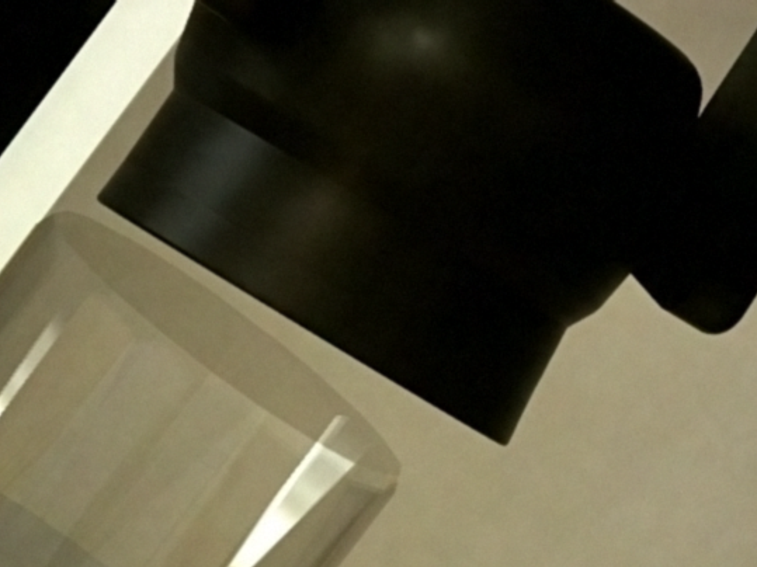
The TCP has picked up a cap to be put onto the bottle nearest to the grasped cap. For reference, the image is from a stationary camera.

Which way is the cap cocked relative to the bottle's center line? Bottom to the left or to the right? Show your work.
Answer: Bottom at [301, 324]
30 mm back along its center line: [457, 67]
If it were straight, that would be at [483, 85]
The difference has a component of 31.7 px to the left
At about 10.1 px/mm, that's 31.7 / 10.1 = 3.1 mm
Its back end leans asin(3.1 / 30) = 6° that way, so its bottom points to the right
Answer: Right
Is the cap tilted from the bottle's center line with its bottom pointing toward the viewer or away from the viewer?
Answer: Toward
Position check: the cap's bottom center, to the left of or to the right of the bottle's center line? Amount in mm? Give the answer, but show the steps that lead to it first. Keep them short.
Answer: Bottom at [301, 324], bottle at [228, 341]
Gap along the axis ≈ 5.4 mm
Pushed straight on, it lands at [269, 366]
Its miss has a component of 47.4 px to the right
Scale that way ≈ 10.08 px/mm
Offset = 47.4 / 10.08 = 4.7 mm
Answer: 4.7 mm right
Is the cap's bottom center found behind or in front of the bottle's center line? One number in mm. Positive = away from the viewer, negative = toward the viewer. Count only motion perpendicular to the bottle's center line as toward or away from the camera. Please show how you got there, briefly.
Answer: Bottom at [301, 324], bottle at [228, 341]
Gap along the axis ≈ 5.4 mm
Pushed straight on, it lands at [269, 366]
Its miss has a component of 4.1 px away from the viewer
Scale that way ≈ 1.5 px/mm
Offset = 4.1 / 1.5 = 2.7 mm
Answer: +2.7
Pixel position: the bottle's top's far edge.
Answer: [248, 317]
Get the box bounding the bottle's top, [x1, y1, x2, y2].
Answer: [53, 209, 402, 475]
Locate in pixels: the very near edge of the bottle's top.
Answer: [207, 367]
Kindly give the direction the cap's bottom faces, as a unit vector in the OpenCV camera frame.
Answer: [-0.52, 0.86, 0.00]
